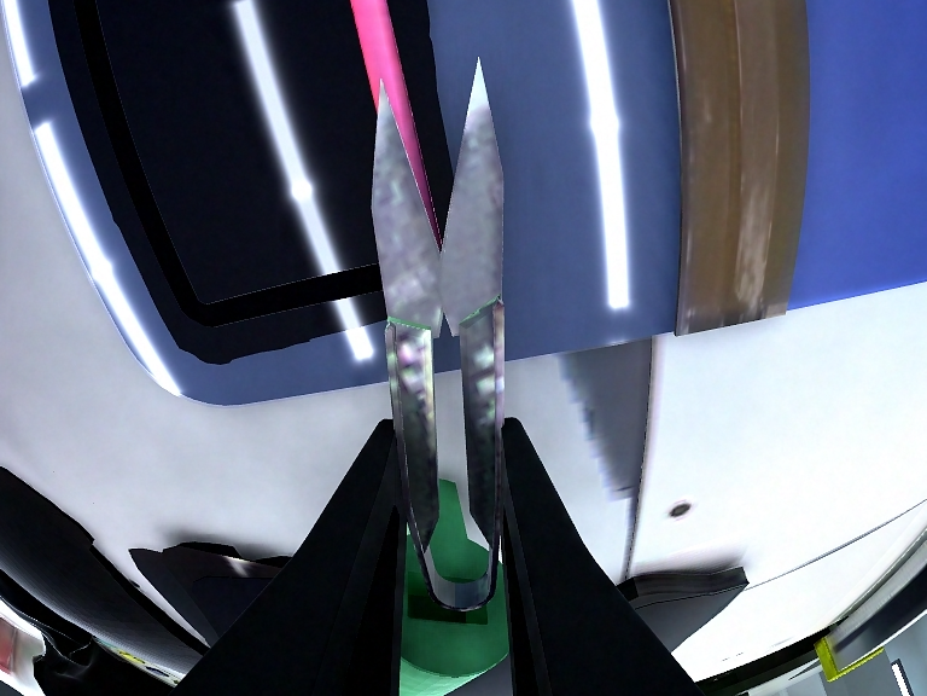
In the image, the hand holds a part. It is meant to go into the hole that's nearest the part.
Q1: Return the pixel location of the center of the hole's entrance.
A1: (447, 598)
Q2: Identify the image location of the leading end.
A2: (462, 599)
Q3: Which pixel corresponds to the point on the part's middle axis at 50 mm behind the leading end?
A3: (453, 427)
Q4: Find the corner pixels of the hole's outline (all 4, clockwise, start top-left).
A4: (408, 571), (484, 580), (488, 624), (407, 617)
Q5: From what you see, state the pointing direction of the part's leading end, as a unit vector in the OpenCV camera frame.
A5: [0.03, 0.93, 0.37]
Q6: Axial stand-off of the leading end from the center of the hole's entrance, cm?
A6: 1.16 cm
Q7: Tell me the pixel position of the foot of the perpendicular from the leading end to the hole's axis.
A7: (463, 581)
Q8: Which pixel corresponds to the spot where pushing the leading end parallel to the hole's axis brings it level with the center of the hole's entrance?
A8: (447, 615)
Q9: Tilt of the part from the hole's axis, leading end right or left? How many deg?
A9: right, 22.2 degrees
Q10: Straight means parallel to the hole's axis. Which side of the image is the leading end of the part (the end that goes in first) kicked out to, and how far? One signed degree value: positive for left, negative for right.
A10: -22.2°
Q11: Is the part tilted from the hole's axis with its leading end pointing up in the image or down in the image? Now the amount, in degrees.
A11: down, 12.2 degrees
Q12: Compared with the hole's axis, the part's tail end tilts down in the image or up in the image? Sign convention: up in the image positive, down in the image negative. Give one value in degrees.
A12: 12.2
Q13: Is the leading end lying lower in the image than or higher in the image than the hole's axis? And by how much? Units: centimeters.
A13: lower, 0.50 cm
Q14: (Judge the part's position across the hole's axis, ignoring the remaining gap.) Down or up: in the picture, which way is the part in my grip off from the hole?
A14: down
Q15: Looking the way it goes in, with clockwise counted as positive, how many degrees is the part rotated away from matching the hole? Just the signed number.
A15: +4.4
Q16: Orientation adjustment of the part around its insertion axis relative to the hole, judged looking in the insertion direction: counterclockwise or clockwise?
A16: counterclockwise
